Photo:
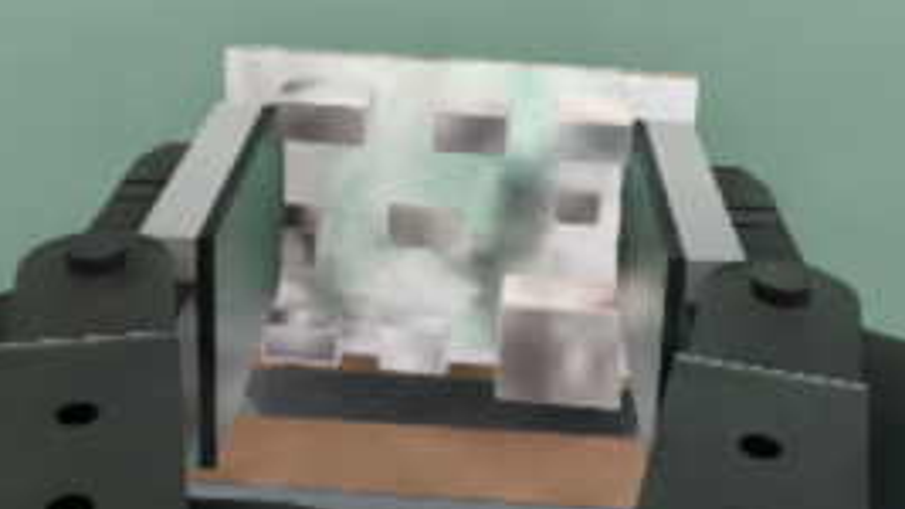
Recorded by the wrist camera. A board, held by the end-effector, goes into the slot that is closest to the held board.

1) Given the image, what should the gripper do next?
Tilt the board's tail end 10 degrees farther from the camera, pivoting on its leading end. Shift the board 2.4 mm farther from the camera. Then guide it straight in.

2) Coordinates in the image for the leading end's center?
[446, 376]

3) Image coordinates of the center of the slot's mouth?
[447, 401]

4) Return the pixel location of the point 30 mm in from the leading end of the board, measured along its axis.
[453, 143]

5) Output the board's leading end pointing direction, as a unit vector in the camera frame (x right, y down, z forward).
[-0.03, 0.95, 0.32]

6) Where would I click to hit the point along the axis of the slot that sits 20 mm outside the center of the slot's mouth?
[449, 240]

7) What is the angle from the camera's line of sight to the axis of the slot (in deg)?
64 degrees

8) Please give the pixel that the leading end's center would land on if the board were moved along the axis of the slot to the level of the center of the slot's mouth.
[445, 411]

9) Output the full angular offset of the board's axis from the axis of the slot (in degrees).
10 degrees
